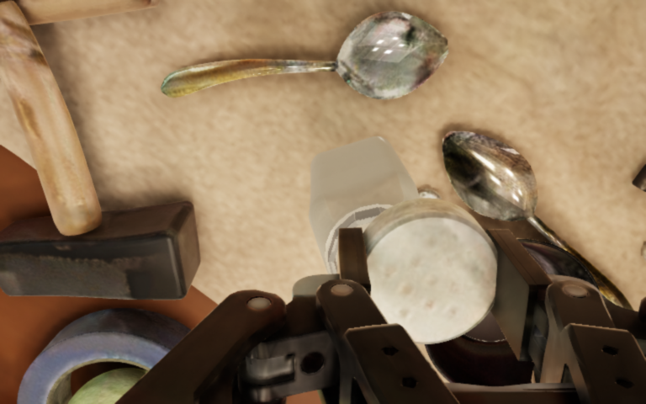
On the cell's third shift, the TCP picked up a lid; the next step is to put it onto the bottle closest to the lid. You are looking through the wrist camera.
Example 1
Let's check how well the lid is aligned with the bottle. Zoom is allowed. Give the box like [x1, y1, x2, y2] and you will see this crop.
[270, 100, 520, 350]
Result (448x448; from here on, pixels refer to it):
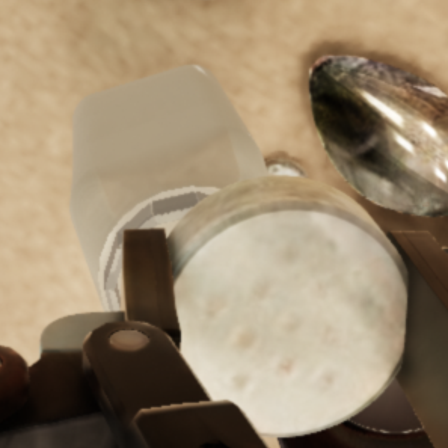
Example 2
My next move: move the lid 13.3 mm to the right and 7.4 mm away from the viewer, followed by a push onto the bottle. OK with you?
Not yet. That move goes the wrong way. Shift the lid 13.3 mm to the left and 7.4 mm away from the viewer. Then push it straight on.
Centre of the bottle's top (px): (195, 291)
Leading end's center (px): (270, 286)
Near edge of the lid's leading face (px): (237, 177)
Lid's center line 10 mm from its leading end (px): (280, 310)
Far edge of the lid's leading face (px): (300, 388)
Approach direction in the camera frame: [0.00, -0.30, 0.95]
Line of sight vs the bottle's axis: 24°
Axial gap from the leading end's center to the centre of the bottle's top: 23.2 mm
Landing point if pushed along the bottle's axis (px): (250, 238)
